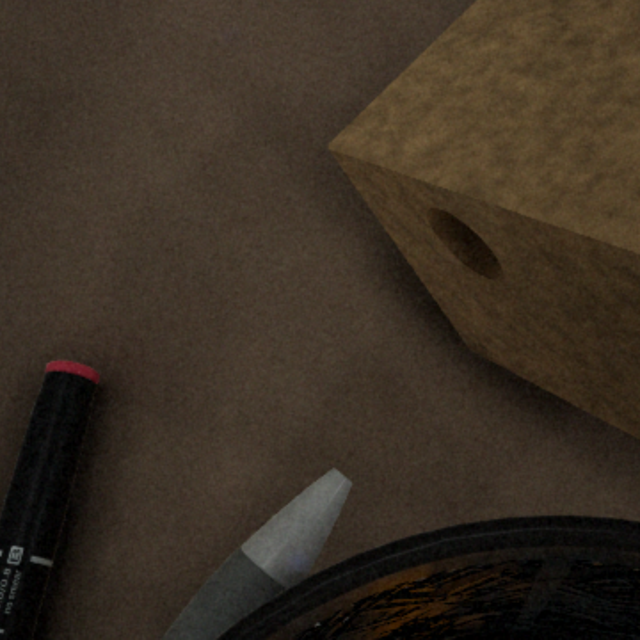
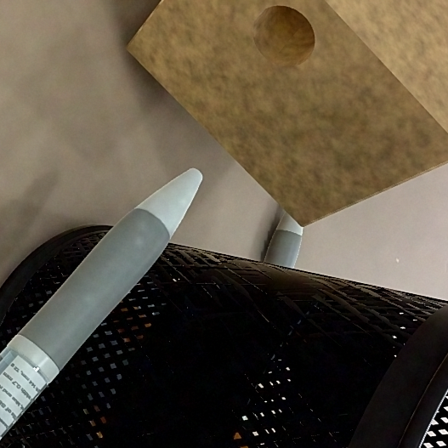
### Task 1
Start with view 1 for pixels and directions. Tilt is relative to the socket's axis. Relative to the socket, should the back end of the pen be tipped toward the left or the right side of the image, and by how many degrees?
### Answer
Toward the left side, 4 degrees

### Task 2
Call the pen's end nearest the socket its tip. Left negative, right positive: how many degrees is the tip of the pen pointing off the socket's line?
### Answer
-4°

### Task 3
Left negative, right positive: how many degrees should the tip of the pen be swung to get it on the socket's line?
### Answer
4°

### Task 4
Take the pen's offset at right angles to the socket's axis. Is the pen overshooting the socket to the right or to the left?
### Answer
right

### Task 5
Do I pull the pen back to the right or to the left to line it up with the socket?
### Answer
left

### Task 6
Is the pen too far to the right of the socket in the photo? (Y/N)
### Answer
Y

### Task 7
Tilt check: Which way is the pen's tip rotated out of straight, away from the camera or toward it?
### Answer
The tip is rotated 4° toward the camera.

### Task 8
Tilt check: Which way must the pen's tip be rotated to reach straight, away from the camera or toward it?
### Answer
The tip must be rotated 4° away from the camera.

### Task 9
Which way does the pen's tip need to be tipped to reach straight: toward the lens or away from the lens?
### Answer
Away from the lens, by 4°.
